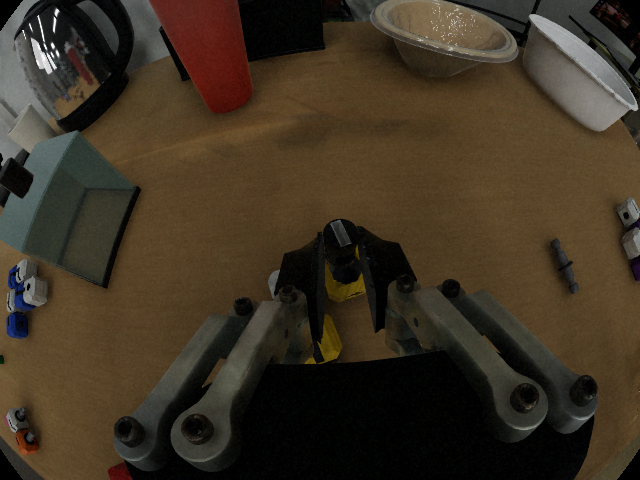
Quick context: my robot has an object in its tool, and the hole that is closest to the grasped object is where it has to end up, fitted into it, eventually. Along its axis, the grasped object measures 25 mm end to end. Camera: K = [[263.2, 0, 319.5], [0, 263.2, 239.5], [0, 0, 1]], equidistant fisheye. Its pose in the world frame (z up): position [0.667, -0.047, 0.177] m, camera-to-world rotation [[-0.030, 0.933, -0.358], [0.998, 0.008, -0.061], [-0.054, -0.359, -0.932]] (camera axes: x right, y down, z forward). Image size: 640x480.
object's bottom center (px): [340, 256]
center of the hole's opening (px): [346, 268]
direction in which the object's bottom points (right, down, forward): [0.06, 0.50, 0.86]
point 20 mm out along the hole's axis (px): [347, 258]
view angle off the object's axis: 26°
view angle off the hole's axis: 15°
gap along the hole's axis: 5.7 mm
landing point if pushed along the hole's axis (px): [340, 259]
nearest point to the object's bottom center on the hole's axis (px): [346, 265]
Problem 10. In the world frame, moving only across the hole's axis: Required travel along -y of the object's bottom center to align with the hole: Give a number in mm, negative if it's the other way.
-3.5
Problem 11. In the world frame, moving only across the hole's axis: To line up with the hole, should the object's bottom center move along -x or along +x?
+x
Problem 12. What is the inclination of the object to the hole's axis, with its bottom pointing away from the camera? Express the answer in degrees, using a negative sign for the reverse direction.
-9
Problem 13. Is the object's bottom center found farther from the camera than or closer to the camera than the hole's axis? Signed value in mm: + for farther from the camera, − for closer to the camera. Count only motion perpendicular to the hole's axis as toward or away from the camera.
5.0
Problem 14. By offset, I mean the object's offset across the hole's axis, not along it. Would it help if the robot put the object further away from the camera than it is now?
No
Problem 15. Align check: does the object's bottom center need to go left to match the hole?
no
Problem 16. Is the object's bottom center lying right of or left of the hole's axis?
left
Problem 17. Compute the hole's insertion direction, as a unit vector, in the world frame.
[0.00, 0.00, -1.00]
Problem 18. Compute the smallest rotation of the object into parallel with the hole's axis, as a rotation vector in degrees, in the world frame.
[-1, 9, 0]
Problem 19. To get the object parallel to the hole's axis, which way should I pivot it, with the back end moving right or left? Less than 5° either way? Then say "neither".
neither
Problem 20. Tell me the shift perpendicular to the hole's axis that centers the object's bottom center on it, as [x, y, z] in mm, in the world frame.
[5.4, 3.5, 0.0]
